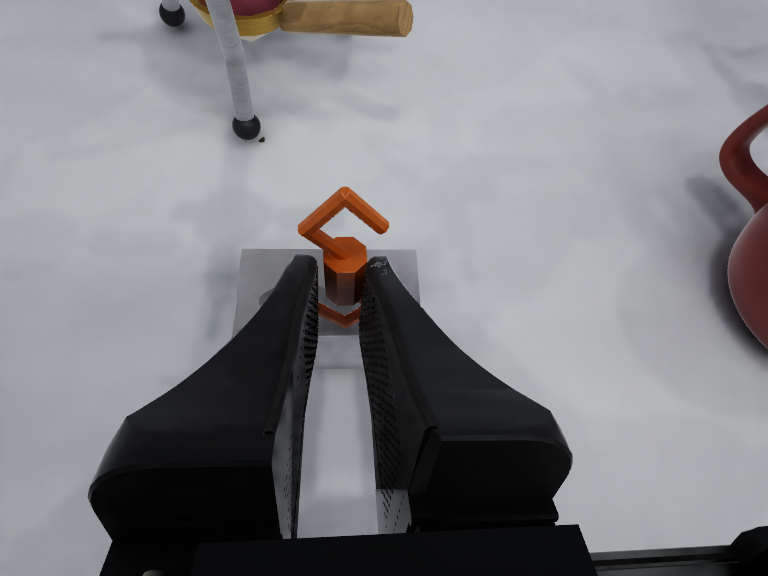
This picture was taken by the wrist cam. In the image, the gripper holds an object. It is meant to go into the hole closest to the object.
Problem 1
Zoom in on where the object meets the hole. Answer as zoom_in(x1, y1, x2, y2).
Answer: zoom_in(220, 130, 530, 440)
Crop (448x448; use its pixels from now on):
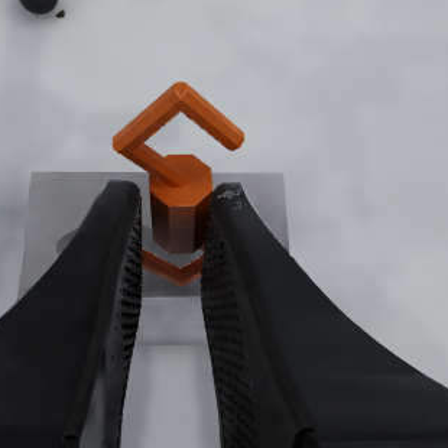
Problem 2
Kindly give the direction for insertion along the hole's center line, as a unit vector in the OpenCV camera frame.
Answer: [-0.07, 0.45, 0.89]
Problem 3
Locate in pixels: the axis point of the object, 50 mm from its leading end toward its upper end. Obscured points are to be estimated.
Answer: [180, 150]
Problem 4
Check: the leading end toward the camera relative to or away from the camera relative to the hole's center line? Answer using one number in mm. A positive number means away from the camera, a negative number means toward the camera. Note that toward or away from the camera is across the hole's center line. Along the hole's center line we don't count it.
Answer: -11.8
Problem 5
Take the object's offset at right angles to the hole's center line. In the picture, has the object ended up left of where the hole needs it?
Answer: No
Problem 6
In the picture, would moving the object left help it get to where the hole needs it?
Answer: Yes
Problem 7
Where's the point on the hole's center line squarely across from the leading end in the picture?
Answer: [112, 242]
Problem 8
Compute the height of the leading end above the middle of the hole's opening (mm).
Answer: 2.4 mm
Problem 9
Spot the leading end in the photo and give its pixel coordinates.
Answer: [180, 281]
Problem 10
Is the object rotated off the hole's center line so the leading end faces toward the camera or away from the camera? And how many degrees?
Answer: toward, 3°
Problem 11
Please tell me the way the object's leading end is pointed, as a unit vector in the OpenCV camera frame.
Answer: [-0.07, 0.50, 0.86]
